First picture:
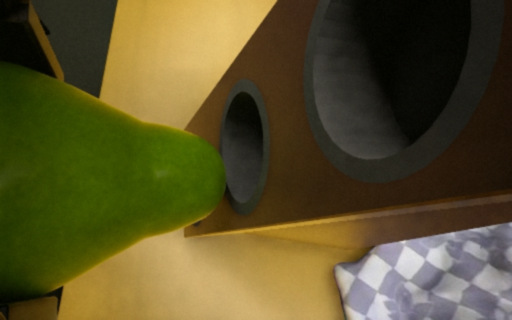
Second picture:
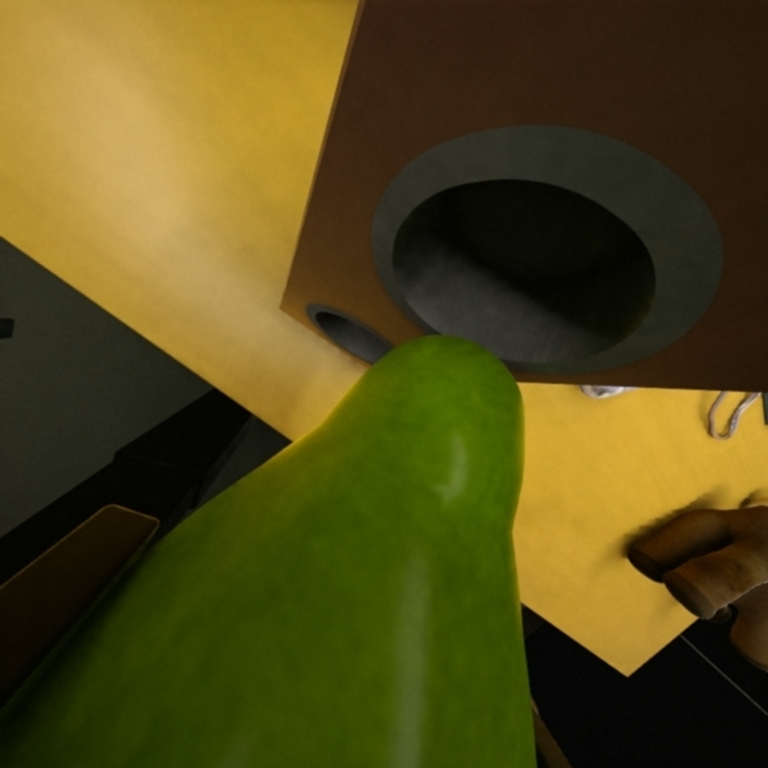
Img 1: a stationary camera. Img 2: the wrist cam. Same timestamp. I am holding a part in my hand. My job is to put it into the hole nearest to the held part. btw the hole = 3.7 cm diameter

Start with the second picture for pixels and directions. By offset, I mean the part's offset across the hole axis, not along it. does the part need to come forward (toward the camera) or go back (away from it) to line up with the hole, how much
forward, 13 mm

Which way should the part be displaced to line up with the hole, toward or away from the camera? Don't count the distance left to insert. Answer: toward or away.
toward

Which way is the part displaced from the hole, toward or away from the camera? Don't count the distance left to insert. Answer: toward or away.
away
